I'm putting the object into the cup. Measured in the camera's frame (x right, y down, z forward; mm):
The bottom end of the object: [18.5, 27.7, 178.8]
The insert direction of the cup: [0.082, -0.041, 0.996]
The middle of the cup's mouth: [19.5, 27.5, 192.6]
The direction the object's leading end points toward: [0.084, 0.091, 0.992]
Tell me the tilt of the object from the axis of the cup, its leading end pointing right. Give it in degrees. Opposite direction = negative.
0

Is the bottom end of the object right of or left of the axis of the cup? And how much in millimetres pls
Right, 0.2 mm

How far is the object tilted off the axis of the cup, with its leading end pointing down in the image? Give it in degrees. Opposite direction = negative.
8

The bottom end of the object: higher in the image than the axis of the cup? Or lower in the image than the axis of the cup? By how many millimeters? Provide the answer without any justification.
Higher, 0.4 mm
